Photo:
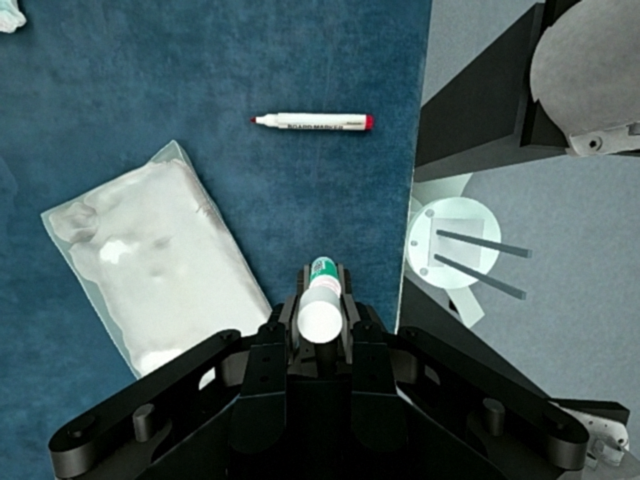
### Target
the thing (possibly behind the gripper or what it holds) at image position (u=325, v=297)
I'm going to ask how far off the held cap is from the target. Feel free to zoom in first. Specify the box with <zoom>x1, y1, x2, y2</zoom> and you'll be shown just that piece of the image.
<zoom>290, 240, 390, 340</zoom>
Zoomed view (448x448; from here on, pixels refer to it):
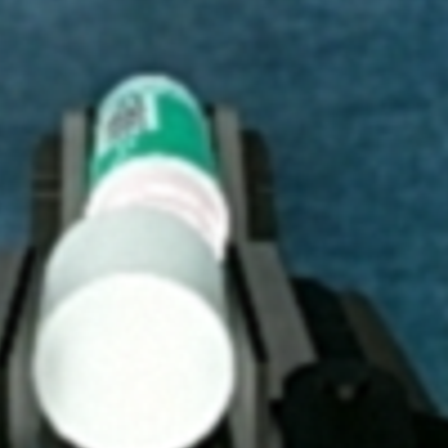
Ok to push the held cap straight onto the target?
Not yet. Move the held cap 4.1 mm right and 4.9 mm farther from the camera. Then slide it straight on.
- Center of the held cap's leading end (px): (134, 289)
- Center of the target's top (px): (158, 257)
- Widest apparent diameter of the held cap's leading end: 181 px
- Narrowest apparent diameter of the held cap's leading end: 169 px
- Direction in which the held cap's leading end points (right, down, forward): [0.00, -0.17, 0.98]
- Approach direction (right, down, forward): [-0.01, -0.15, 0.99]
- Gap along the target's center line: 24.5 mm
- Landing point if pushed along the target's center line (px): (132, 231)
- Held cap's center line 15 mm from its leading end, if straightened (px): (135, 334)
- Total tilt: 2°
